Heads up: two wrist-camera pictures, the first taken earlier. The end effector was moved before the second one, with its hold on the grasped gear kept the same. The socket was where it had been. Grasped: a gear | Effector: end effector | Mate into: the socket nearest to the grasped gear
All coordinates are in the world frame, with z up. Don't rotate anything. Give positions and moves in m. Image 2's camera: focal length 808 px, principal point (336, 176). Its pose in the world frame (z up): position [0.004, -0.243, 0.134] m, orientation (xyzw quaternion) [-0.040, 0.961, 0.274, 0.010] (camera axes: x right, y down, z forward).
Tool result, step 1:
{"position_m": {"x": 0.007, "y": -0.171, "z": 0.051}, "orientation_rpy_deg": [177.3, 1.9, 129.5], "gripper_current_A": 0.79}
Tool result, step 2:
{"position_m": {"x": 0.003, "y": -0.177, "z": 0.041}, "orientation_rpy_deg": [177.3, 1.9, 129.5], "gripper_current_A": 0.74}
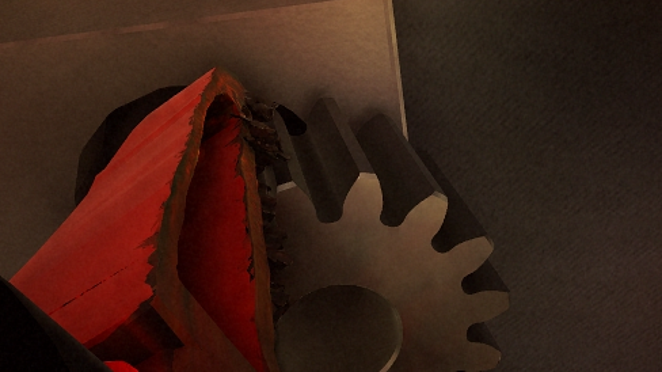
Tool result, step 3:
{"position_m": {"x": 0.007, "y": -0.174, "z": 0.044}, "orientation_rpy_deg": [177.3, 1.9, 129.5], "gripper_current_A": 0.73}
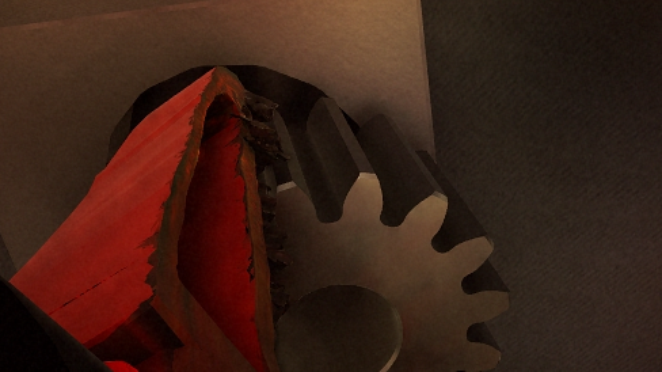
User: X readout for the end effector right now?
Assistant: 0.007

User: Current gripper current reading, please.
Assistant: 0.73 A

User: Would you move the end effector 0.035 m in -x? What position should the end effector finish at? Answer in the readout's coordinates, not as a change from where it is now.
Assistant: {"x": -0.028, "y": -0.174, "z": 0.044}
